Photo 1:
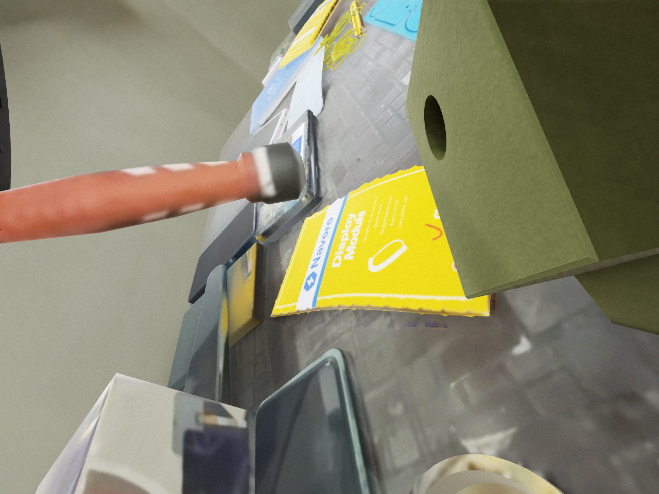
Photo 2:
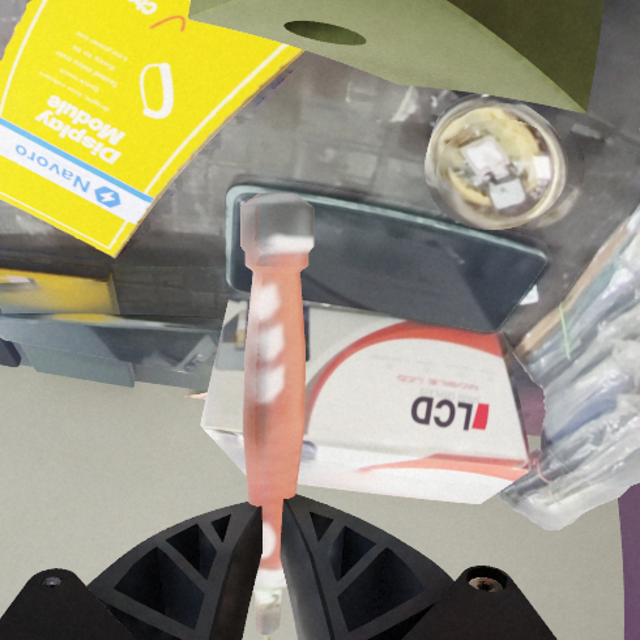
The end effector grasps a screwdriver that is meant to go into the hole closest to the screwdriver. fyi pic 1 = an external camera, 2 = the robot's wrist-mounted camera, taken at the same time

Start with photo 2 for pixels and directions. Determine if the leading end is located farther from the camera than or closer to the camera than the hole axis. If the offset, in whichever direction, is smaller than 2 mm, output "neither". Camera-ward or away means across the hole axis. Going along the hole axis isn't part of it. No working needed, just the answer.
Farther
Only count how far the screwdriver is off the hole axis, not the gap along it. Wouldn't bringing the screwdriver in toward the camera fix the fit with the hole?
Yes
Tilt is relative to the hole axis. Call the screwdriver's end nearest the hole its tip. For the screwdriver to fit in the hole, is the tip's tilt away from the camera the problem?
Yes
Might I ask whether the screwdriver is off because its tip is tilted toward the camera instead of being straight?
No
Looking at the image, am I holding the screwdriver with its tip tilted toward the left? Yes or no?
Yes
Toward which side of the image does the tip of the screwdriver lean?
Left
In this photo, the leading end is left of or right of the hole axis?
Left
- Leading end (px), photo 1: (302, 169)
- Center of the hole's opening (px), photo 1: (434, 128)
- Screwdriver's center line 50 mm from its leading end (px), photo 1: (98, 201)
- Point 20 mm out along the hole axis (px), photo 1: (355, 149)
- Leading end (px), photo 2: (277, 194)
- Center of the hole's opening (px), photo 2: (325, 33)
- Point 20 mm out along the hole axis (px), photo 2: (307, 127)
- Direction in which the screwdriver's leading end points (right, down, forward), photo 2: [0.01, -0.95, -0.32]
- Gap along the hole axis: 0.0347 m
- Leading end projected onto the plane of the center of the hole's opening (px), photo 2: (307, 34)
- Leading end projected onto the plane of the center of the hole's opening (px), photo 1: (430, 136)
